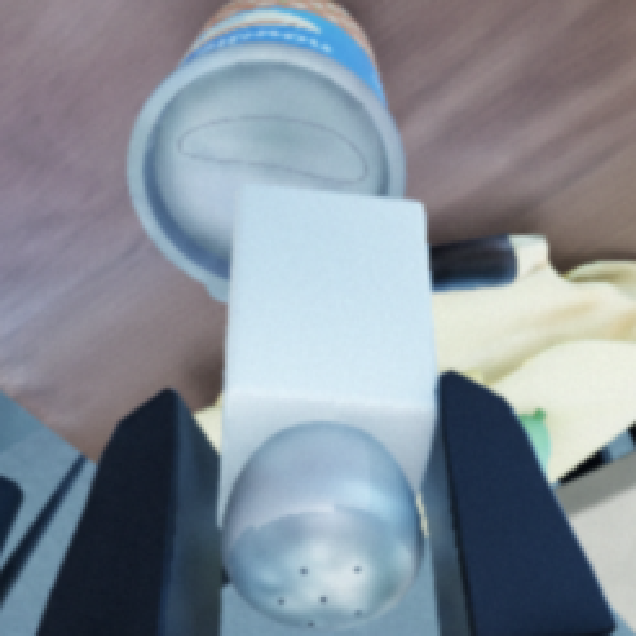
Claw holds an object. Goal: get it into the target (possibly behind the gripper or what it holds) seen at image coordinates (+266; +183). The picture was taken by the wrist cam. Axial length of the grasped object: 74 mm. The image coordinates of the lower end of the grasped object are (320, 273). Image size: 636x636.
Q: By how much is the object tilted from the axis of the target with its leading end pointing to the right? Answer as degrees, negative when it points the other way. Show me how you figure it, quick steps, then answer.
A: Leading end at (320, 273)
50 mm back along its center line: (321, 453)
If it were straight, that would be at (319, 454)
The difference has a component of 1.6 px to the right
At about 6.96 px/mm, that's 1.6 / 6.96 = 0.2 mm
Its tail end leans asin(0.2 / 50) = 0° that way
So: 0

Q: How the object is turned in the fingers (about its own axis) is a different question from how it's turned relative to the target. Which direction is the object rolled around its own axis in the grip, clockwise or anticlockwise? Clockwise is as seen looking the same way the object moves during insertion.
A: Clockwise
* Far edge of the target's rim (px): (261, 287)
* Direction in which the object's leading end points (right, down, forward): [0.01, -0.53, 0.85]
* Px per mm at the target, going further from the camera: 3.8
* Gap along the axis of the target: 38.7 mm
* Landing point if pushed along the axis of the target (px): (320, 189)
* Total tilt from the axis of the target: 0°
